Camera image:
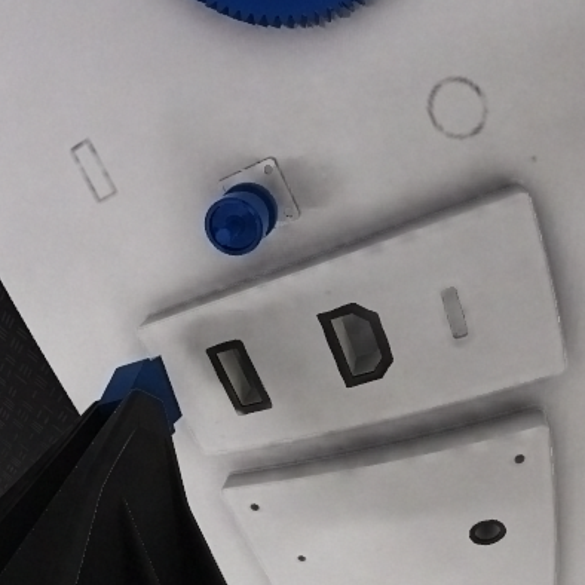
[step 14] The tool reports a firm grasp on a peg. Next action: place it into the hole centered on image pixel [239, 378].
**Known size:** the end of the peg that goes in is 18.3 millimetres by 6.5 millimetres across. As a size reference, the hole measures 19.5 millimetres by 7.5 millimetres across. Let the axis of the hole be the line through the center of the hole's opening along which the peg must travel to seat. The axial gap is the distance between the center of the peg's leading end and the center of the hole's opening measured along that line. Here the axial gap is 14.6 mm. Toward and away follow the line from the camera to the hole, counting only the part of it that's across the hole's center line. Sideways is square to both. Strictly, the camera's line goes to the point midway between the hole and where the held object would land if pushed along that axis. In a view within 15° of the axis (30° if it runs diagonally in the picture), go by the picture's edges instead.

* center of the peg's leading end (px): (161, 388)
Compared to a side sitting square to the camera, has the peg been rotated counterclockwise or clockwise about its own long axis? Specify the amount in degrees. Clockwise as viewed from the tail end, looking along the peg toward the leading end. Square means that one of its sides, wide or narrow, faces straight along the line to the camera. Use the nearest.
19° clockwise
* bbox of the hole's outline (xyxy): [214, 347, 263, 407]
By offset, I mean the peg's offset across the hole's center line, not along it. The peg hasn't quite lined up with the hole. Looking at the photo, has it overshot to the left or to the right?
It has overshot to the left.
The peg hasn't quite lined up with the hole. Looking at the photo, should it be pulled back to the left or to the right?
It should be pulled back to the right.
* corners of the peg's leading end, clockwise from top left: (141, 361), (160, 355), (182, 416), (163, 420)
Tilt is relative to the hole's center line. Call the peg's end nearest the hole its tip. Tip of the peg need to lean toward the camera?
Yes
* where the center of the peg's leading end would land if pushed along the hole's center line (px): (181, 362)
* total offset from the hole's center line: 18.4 mm
